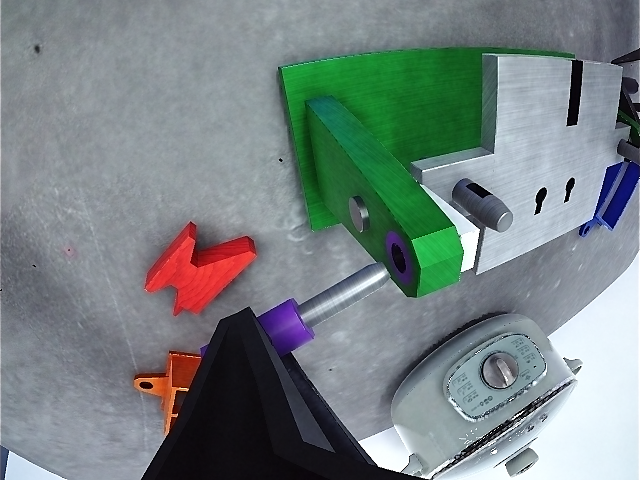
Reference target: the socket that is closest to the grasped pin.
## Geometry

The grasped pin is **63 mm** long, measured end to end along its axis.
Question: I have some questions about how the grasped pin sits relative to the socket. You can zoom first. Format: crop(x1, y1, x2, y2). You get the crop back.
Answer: crop(280, 170, 470, 360)
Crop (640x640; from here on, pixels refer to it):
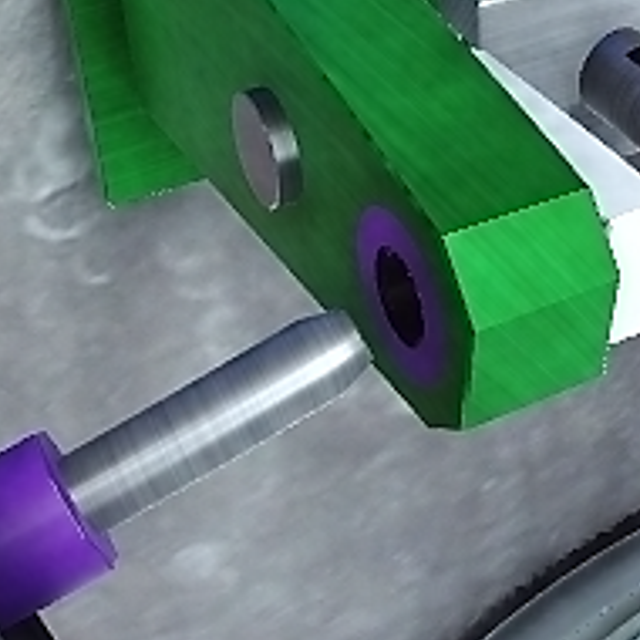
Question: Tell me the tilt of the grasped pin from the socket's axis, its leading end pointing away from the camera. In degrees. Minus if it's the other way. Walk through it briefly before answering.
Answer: If it were straight, the grasped pin would be seen about 73° from end-on
It's seen about 82° from end-on
Its back end leans 82 - 73 = 9° away from the camera, so its leading end points toward the camera
Final answer: -9
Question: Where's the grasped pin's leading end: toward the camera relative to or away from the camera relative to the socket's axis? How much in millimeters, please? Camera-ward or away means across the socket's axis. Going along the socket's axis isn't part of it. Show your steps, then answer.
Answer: Leading end at [356, 335], socket at [400, 296]
Gap along the axis ≈ 6.1 mm
Pushed straight in, it lands at [417, 314]
Its miss has a component of 10.6 px toward the camera
Scale that way ≈ 3.62 px/mm
Offset = 10.6 / 3.62 = 2.9 mm
Final answer: Toward, 2.9 mm
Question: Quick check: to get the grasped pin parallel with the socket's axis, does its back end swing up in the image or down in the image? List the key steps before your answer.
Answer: Leading end at [356, 335]
30 mm back along its center line: [69, 502]
If it were straight, that would be at [37, 440]
The difference has a component of 71.3 px down in the image
At about 11.26 px/mm, that's 71.3 / 11.26 = 6.3 mm
Its back end leans asin(6.3 / 30) = 12° that way, so its leading end points up in the image
Final answer: Up
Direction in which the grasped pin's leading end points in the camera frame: [0.86, -0.50, 0.02]
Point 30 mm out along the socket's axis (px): [96, 397]
